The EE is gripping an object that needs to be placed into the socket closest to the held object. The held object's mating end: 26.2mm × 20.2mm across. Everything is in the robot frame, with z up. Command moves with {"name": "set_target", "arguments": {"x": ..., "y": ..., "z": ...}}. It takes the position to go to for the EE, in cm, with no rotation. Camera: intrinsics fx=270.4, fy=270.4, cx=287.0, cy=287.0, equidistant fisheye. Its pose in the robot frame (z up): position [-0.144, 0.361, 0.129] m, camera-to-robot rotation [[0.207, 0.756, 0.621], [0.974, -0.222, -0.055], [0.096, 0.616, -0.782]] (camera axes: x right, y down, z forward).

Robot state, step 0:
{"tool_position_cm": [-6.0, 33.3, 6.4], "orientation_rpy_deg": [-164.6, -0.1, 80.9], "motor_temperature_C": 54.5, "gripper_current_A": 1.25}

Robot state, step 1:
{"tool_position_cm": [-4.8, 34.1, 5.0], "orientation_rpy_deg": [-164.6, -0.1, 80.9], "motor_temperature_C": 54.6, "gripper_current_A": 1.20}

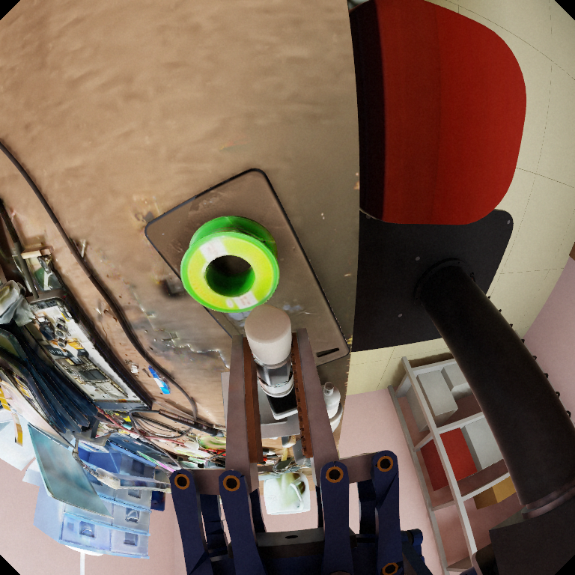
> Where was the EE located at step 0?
[-6.0, 33.3, 6.4]

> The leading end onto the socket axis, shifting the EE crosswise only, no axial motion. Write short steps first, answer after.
Now at [-4.8, 34.1, 5.0]
Move by [-0.1, -1.0, 0.1]
x: -4.8 - 0.1 = -4.9
y: 34.1 - 1.0 = 33.1
z: 5.0 + 0.1 = 5.1
Answer: {"name": "set_target", "arguments": {"x": -4.9, "y": 33.1, "z": 5.1}}
